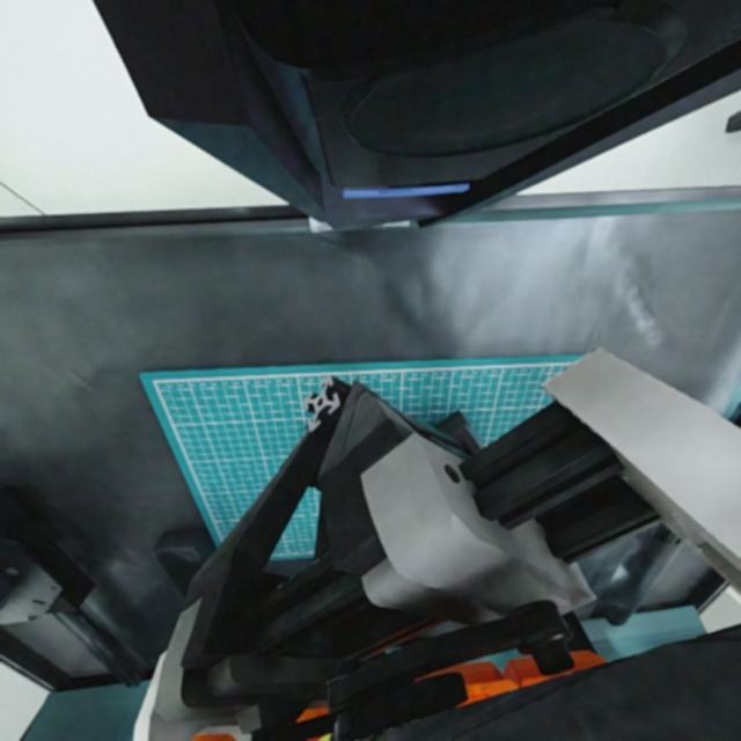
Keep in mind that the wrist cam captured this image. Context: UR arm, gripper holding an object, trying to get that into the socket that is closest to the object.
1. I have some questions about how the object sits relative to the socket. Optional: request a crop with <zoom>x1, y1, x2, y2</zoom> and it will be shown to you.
<zoom>390, 400, 510, 520</zoom>
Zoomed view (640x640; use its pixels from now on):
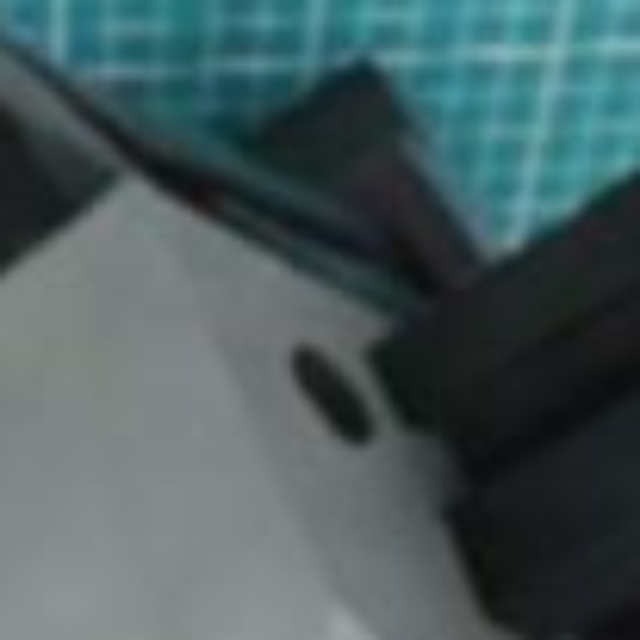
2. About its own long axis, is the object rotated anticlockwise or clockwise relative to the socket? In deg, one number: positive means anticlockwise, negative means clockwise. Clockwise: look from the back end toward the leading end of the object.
2
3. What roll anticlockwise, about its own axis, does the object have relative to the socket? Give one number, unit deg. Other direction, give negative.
2
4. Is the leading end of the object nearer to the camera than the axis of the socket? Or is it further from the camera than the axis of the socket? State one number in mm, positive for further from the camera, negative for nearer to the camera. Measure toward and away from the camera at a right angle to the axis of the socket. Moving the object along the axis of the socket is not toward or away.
0
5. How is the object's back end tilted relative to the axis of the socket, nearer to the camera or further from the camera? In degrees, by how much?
Can't tell exactly from this view: somewhere between 20° nearer and 12° further. A closer look or another angle would help.
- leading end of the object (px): (349, 309)
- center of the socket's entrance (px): (381, 323)
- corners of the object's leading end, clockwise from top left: (263, 291), (364, 215), (443, 329), (333, 407)
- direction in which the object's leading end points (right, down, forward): [0.65, 0.39, 0.65]
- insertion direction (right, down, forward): [0.57, 0.39, 0.72]
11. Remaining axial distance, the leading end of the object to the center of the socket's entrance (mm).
Unclear from this far: roughly 8 to 34 mm. A closer look would help.
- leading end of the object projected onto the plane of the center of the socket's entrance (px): (382, 324)
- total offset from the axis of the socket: 0 mm
